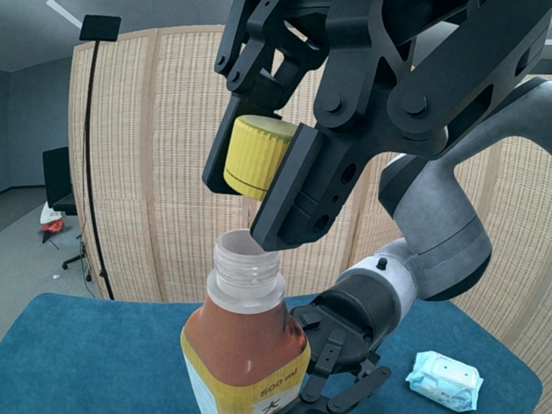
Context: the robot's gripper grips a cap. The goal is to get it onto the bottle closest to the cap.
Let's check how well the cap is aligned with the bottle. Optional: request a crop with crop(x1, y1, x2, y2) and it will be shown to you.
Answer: crop(180, 80, 380, 280)
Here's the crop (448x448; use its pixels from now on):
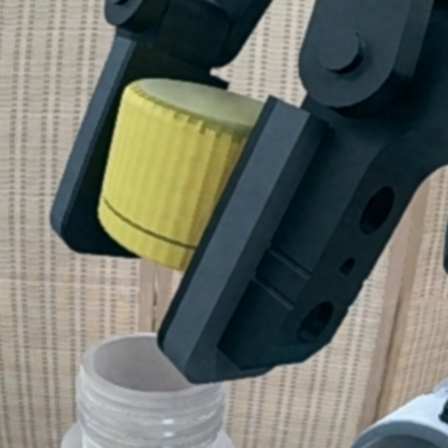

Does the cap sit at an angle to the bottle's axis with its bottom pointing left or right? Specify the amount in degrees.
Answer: 9° left

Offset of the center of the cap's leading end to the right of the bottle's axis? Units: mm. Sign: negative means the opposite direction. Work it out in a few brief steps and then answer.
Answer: Bottom at x=192, y=230, bottle at x=152, y=361
Gap along the axis ≈ 23.3 mm
Pushed straight on, it lands at x=181, y=361
Its miss has a component of 29.0 px right
Scale that way ≈ 5.73 px/mm
Offset = 29.0 / 5.73 = 5.1 mm
Final answer: 5.1

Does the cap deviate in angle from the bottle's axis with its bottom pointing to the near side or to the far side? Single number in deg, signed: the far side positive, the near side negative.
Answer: 12
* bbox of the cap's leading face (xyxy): [97, 191, 284, 282]
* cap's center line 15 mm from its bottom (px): x=216, y=143
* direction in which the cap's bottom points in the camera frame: [-0.26, 0.84, 0.47]
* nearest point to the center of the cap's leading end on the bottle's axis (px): x=160, y=229
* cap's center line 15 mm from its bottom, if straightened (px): x=200, y=137
